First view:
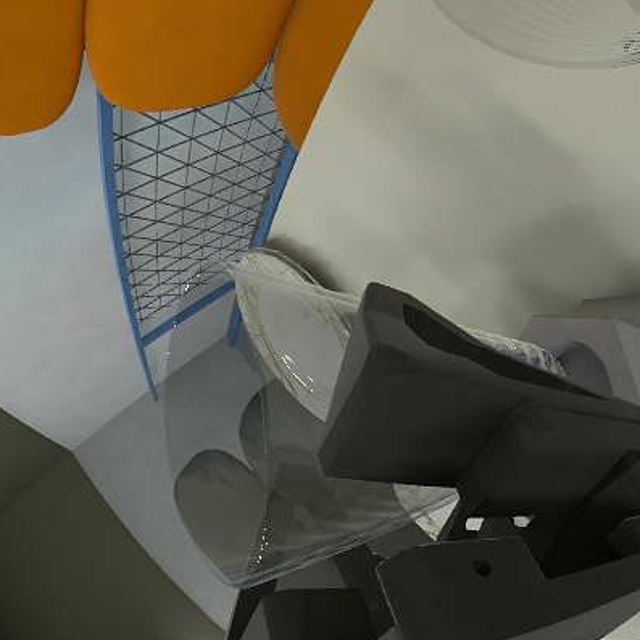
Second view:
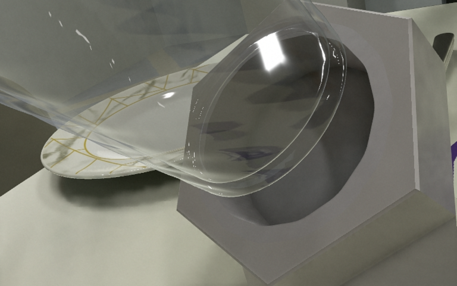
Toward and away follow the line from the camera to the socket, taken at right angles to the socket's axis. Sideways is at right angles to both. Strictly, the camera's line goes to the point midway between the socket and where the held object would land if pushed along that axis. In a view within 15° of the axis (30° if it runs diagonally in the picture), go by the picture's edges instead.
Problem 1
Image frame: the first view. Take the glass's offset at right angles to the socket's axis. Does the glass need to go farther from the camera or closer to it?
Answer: Closer to the camera, by 7.9 mm.

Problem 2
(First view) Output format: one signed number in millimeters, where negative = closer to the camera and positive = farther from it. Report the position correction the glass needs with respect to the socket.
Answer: -7.9

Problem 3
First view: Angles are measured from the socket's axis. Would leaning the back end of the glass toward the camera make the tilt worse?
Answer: Yes

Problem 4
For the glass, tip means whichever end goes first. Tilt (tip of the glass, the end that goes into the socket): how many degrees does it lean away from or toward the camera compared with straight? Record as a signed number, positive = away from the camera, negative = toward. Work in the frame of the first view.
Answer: 10°

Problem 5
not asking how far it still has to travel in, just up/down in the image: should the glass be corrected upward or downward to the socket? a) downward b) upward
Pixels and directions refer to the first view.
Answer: b

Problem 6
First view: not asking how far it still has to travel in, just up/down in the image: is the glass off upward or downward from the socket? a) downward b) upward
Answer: a

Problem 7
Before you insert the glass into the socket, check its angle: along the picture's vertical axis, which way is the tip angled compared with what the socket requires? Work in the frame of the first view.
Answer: Up
